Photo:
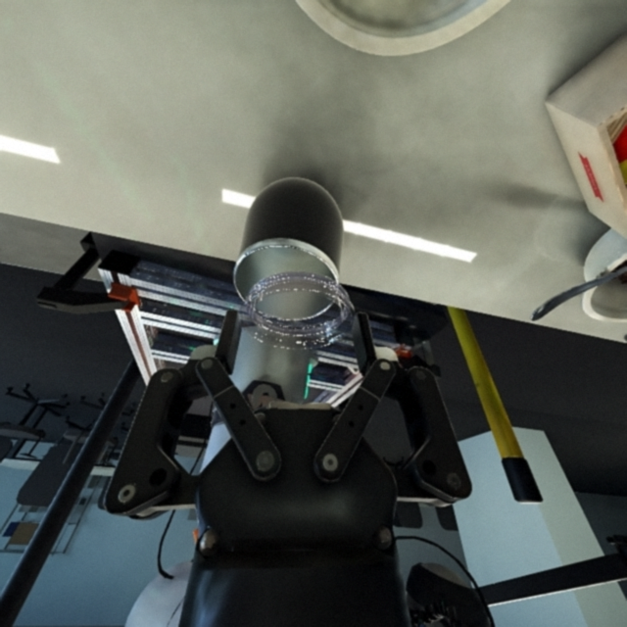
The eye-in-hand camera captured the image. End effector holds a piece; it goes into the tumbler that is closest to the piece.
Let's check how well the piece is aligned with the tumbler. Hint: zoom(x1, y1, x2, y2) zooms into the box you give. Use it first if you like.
zoom(190, 200, 400, 410)
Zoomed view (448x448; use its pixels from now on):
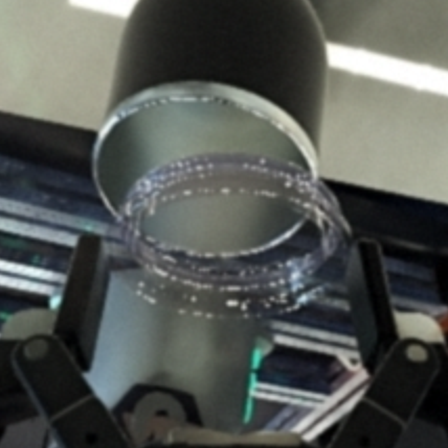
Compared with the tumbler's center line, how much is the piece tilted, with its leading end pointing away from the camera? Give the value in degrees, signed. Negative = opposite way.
-5
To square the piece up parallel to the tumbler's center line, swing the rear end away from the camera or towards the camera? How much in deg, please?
towards, 5°
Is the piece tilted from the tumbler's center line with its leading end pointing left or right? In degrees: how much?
left, 4°
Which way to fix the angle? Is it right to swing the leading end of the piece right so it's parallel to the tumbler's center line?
yes
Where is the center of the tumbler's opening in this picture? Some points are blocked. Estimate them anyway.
[205, 189]
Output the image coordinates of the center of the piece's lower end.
[231, 221]
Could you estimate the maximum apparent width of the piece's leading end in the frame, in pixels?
210 px
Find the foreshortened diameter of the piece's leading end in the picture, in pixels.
123 px
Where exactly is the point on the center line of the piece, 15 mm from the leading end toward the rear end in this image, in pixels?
[230, 259]
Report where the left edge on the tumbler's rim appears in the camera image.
[96, 173]
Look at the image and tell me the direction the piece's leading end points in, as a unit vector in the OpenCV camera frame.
[-0.01, -0.83, 0.56]
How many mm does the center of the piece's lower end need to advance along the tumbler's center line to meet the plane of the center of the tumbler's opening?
13.6 mm
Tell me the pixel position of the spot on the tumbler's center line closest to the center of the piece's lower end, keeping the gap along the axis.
[200, 218]
